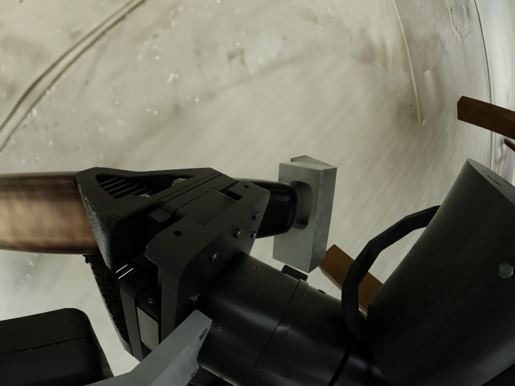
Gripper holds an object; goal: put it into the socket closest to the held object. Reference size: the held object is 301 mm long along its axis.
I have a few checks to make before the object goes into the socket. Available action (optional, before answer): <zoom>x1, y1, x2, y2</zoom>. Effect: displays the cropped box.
<zoom>250, 140, 350, 240</zoom>
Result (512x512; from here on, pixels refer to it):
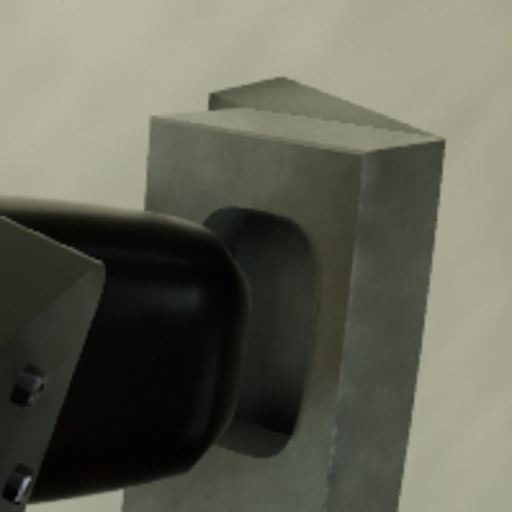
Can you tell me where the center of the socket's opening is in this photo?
[246, 334]
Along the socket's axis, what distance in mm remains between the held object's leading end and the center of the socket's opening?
10.5 mm
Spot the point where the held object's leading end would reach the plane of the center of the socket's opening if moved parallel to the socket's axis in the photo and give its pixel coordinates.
[257, 334]
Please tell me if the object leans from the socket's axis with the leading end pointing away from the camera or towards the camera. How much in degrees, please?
Towards, 17°
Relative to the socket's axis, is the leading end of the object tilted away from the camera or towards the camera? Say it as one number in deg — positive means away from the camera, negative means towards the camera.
-17
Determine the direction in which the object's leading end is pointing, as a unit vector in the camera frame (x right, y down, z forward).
[0.88, 0.00, 0.47]
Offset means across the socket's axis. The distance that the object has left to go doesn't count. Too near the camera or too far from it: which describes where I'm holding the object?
Too near the camera.
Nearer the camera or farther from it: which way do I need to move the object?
Farther from it.
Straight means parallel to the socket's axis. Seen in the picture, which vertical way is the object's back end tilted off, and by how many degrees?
Up, 13°
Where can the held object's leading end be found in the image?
[221, 346]
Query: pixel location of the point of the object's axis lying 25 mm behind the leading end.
[84, 352]
